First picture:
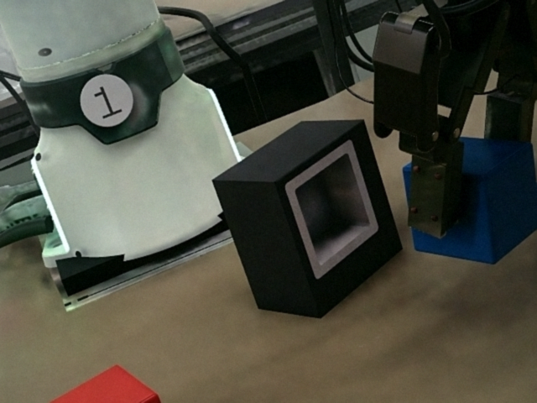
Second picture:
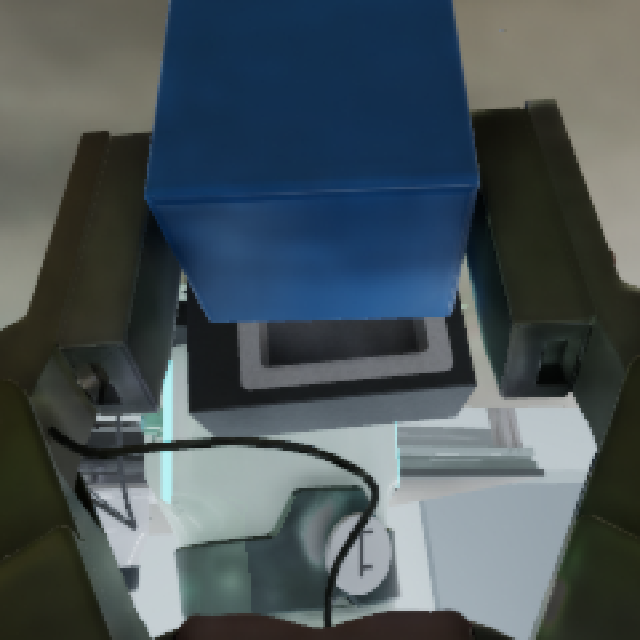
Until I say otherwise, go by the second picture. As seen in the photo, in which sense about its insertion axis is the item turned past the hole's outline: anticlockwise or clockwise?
clockwise

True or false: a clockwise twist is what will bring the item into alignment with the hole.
False

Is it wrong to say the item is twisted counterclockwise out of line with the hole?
Yes

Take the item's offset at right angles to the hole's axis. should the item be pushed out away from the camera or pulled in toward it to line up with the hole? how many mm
pushed out away from the camera, 12.5 mm

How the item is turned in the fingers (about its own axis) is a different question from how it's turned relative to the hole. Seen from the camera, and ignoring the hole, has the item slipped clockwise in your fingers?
Yes

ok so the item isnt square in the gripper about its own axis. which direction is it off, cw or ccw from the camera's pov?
cw

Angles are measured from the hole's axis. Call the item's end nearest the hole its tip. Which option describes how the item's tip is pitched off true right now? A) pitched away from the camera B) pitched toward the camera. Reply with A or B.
B

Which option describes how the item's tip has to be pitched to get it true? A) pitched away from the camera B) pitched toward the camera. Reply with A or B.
A
